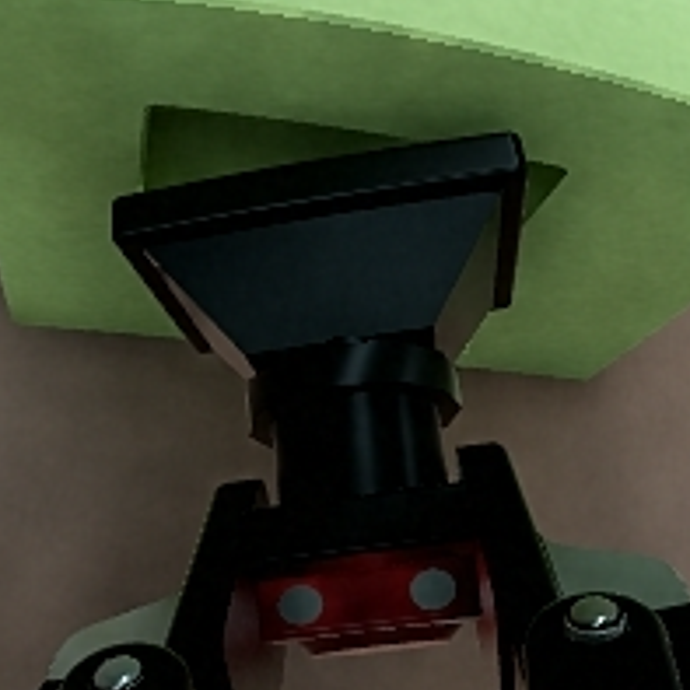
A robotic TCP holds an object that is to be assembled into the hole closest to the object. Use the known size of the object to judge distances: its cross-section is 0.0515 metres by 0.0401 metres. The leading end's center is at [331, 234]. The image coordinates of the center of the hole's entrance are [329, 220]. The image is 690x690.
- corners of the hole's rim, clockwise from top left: [143, 103], [571, 168], [456, 305], [134, 269]
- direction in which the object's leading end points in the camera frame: [-0.10, -0.94, 0.32]
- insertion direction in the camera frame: [0.02, -0.95, 0.31]
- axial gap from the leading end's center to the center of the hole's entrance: 4.1 mm
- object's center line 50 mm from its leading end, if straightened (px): [325, 594]
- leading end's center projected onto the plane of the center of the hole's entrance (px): [331, 209]
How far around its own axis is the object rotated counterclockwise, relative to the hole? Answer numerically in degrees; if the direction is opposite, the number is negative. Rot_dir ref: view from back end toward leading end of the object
21
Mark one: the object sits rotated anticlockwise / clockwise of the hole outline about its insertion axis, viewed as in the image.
anticlockwise
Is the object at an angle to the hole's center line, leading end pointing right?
no
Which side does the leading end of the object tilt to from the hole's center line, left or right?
left
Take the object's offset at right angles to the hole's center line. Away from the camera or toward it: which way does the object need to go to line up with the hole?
away
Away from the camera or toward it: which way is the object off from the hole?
toward
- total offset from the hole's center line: 3.0 mm
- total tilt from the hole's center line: 7 degrees
